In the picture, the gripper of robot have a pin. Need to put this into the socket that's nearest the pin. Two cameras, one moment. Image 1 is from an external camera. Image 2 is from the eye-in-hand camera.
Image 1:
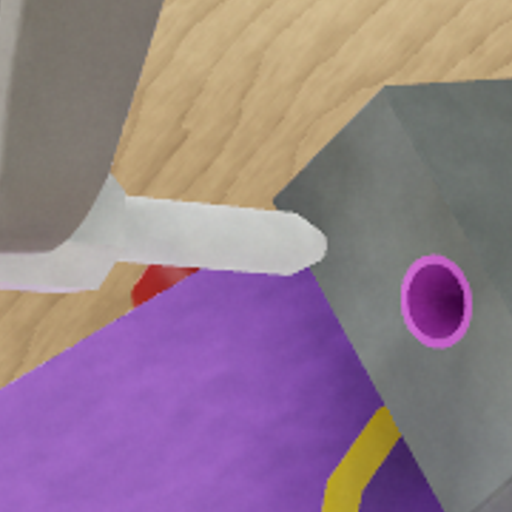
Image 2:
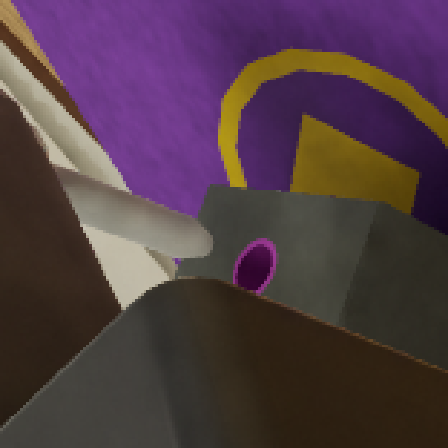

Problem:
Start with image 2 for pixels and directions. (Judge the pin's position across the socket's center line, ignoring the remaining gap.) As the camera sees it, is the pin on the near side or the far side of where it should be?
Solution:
the near side

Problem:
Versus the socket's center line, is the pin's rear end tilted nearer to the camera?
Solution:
yes

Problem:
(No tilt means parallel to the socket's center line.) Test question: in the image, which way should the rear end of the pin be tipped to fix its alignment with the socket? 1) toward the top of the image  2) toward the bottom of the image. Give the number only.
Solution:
1
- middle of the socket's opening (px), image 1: [436, 301]
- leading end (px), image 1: [316, 246]
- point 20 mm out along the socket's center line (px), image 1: [299, 320]
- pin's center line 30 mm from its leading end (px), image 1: [95, 226]
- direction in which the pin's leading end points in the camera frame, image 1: [0.66, 0.06, 0.75]
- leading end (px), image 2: [206, 245]
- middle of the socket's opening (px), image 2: [254, 269]
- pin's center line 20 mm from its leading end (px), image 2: [92, 202]
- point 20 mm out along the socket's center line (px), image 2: [146, 215]
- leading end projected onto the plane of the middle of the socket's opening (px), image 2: [281, 283]
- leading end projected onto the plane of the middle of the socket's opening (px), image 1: [409, 235]

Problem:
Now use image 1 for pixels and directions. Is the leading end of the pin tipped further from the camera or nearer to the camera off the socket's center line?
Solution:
further
